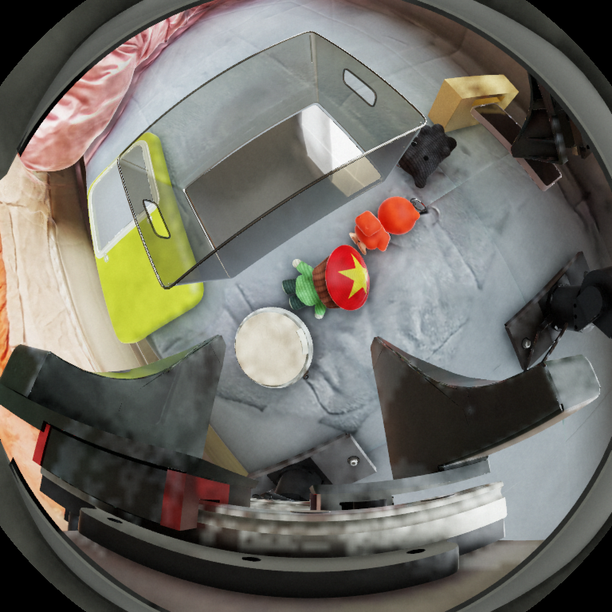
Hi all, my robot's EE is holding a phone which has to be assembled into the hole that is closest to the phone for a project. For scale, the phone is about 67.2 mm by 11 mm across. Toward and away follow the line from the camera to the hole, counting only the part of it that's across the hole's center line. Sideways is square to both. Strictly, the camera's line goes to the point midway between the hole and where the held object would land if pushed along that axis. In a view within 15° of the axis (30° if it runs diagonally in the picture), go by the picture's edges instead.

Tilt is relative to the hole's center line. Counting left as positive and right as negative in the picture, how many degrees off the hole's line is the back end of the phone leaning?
-11°
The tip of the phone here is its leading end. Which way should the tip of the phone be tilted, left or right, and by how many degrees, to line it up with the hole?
Right, 11 degrees
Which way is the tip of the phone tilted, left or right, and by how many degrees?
Left, 11 degrees
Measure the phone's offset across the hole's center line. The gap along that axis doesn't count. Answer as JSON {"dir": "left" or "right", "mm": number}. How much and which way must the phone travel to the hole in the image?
{"dir": "right", "mm": 15.2}
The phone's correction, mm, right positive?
15.2 mm
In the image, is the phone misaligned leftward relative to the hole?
Yes
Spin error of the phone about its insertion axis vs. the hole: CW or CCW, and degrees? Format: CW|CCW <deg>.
CW 6
